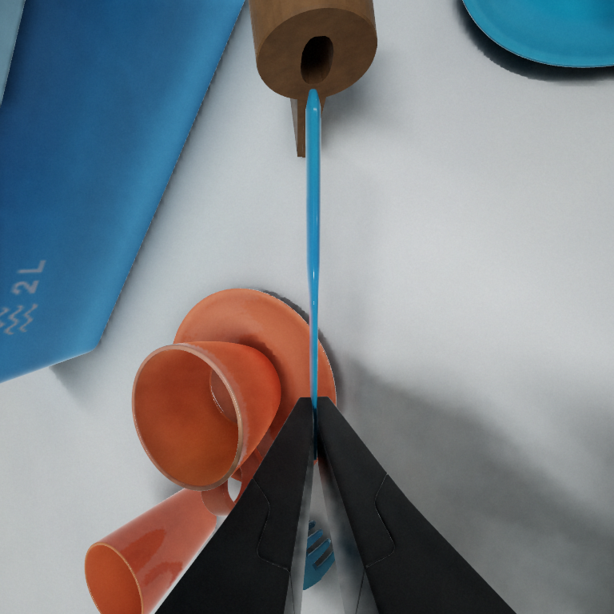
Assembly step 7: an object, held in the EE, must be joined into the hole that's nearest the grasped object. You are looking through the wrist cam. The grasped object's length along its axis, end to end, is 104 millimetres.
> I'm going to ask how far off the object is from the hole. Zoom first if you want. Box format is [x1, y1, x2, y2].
[150, 0, 530, 380]
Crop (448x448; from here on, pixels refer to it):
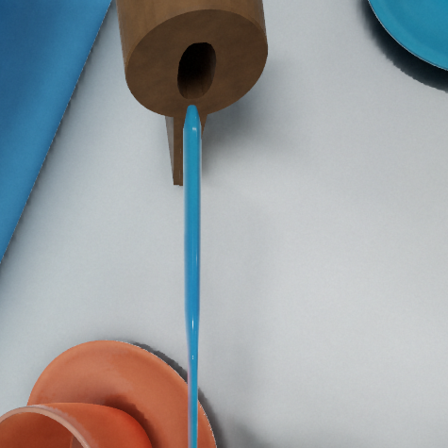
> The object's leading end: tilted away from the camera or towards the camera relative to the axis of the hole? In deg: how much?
towards, 9°
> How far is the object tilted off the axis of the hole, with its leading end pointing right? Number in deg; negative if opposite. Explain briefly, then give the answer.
Leading end at (191, 108)
50 mm back along its center line: (191, 335)
If it were straight, that would be at (220, 335)
The difference has a component of 29.7 px left
At about 4.28 px/mm, that's 29.7 / 4.28 = 6.9 mm
Its back end leans asin(6.9 / 50) = 8° that way, so its leading end points right
So: 8
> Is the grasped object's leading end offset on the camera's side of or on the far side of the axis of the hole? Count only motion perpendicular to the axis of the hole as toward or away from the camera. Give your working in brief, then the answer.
Leading end at (191, 108), hole at (196, 73)
Gap along the axis ≈ 10.3 mm
Pushed straight in, it lands at (185, 60)
Its miss has a component of 15.0 px towards the camera
Scale that way ≈ 3.35 px/mm
Offset = 15.0 / 3.35 = 4.5 mm
So: camera's side
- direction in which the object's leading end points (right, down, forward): [0.00, -0.98, -0.20]
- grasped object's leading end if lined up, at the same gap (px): (201, 118)
